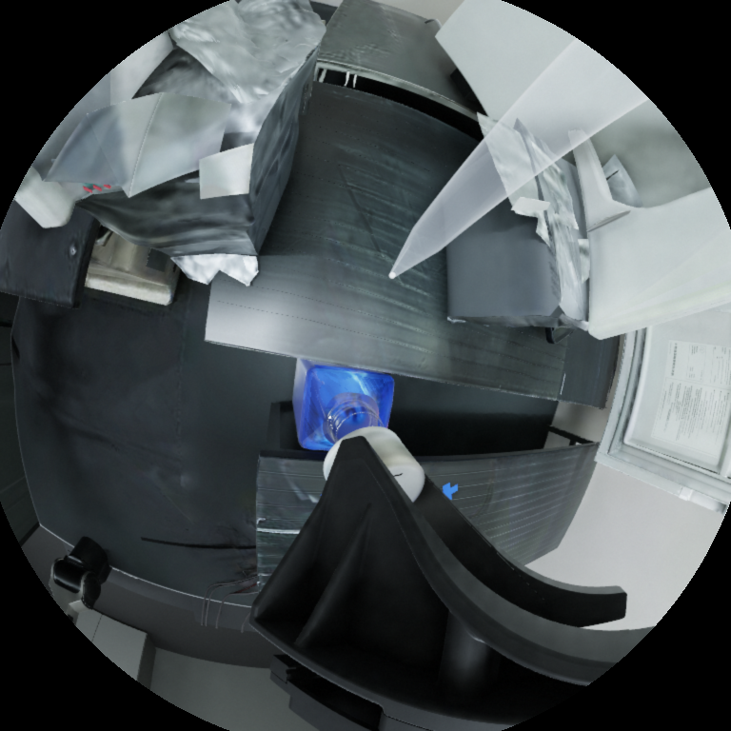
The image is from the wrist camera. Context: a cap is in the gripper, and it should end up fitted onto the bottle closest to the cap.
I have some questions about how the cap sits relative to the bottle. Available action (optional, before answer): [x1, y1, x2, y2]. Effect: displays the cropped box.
[250, 370, 420, 540]
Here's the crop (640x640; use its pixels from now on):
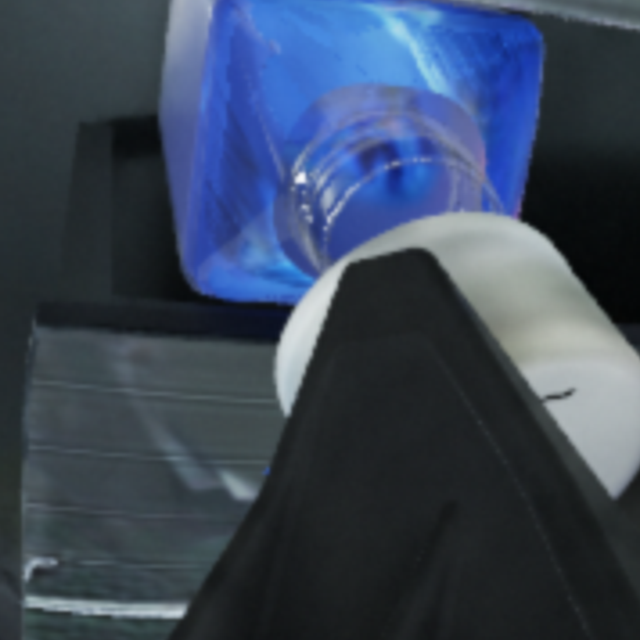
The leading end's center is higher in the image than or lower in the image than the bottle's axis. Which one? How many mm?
higher, 5.8 mm
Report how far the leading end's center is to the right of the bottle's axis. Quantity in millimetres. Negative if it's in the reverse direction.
-11.6
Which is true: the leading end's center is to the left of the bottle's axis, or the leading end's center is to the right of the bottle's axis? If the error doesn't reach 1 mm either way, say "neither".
left
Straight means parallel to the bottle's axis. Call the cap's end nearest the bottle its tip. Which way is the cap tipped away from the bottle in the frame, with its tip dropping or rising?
rising
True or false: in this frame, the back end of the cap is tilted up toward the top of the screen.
False
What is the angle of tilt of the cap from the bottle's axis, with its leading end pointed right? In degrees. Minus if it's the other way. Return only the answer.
-6
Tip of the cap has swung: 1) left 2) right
1
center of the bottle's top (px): [416, 244]
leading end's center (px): [427, 342]
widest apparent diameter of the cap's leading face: 314 px
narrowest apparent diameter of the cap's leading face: 214 px
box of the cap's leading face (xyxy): [275, 210, 567, 453]
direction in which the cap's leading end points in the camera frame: [-0.38, -0.35, 0.85]
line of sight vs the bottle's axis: 28°
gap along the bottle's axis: 44.8 mm
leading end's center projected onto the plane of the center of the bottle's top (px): [350, 220]
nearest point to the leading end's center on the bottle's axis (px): [511, 366]
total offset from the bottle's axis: 12.9 mm
